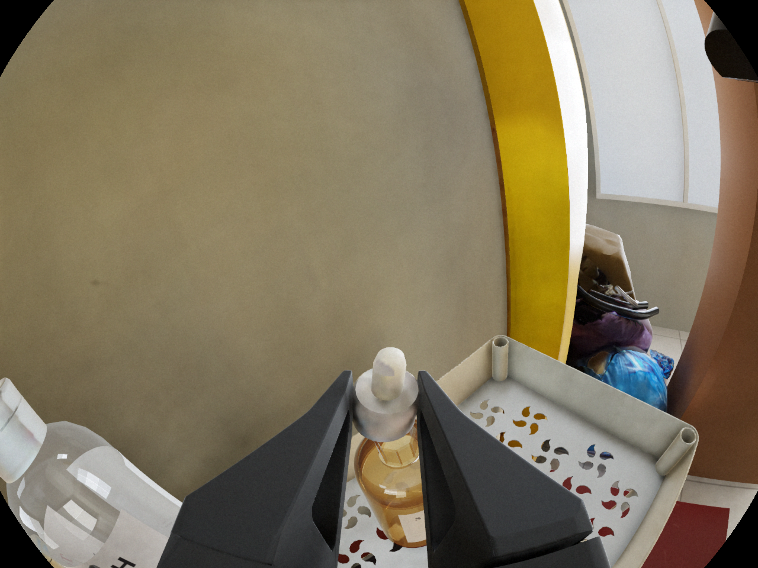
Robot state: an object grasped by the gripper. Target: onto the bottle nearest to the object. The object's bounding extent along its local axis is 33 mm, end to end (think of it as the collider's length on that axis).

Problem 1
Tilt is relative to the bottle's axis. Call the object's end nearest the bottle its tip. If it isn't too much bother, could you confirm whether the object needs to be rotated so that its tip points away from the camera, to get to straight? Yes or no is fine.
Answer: No
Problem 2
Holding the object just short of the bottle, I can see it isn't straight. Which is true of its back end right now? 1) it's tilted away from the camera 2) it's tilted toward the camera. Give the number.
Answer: 2
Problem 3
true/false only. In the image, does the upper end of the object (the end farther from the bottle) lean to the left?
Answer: false
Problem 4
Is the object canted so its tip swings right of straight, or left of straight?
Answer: Left
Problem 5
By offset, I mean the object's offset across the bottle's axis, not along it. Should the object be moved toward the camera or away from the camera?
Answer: away from the camera
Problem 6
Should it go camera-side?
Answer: No.
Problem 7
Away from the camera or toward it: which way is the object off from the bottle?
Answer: toward
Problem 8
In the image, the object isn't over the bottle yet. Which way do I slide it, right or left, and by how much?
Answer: Right, 1.5 mm
